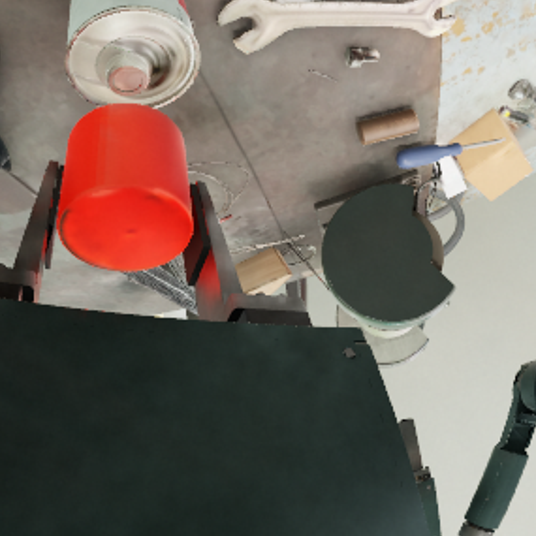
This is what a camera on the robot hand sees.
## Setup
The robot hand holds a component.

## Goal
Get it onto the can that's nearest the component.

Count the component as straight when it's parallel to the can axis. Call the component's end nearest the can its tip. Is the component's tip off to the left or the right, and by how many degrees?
The right, 3°
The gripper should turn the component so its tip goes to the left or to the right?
So the tip goes to the left.
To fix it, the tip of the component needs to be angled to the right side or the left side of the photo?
It needs to be angled to the left side.
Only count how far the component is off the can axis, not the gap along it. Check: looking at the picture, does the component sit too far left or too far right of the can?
Too far left
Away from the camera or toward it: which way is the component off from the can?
away
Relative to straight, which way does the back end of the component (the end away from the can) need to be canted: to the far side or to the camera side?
Far side
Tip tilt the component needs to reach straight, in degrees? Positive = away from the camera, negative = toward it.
-9°
